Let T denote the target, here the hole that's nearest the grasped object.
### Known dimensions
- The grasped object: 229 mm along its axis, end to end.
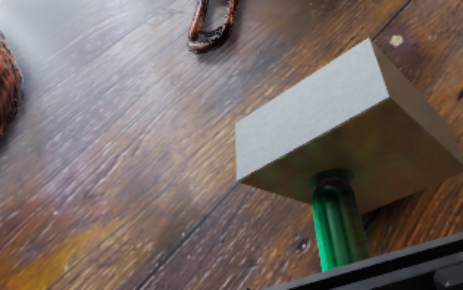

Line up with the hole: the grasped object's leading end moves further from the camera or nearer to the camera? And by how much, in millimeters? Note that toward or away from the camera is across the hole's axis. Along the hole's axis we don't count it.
nearer, 0.4 mm
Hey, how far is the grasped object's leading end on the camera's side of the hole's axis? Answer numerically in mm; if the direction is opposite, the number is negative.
-0.4
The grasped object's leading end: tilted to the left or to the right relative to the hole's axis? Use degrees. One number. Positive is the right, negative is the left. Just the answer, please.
-1.1
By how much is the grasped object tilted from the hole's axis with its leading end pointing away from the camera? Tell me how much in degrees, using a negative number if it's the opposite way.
0.7
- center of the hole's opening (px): (330, 180)
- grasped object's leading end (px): (329, 182)
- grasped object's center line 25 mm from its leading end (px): (341, 240)
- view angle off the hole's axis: 65.8 degrees
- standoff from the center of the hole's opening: 0.6 mm
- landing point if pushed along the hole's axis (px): (329, 180)
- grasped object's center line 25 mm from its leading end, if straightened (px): (340, 240)
